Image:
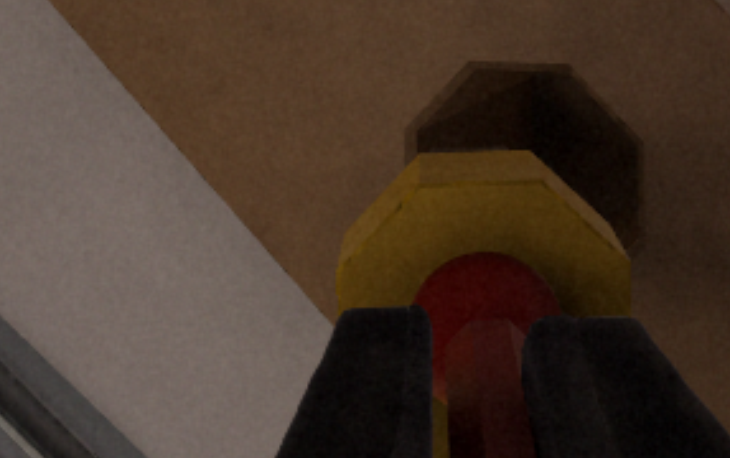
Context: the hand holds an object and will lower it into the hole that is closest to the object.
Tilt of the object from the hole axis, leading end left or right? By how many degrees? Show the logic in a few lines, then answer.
Leading end at (471, 233)
50 mm back along its center line: (499, 424)
If it were straight, that would be at (177, 436)
The difference has a component of 297.1 px right
At about 15.28 px/mm, that's 297.1 / 15.28 = 19.4 mm
Its rear end leans asin(19.4 / 50) = 23° that way, so its leading end points left
=> left, 23 deg

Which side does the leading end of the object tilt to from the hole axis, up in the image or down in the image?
down

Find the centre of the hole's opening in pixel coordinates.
(520, 187)

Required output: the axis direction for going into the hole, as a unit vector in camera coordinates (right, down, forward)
[0.41, -0.14, 0.90]

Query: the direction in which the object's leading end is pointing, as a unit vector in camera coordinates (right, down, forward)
[0.02, -0.10, 1.00]

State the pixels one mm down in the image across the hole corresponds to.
9.5

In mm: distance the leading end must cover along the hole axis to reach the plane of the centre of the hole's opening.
18.6 mm

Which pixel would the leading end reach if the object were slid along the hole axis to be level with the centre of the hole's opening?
(536, 188)
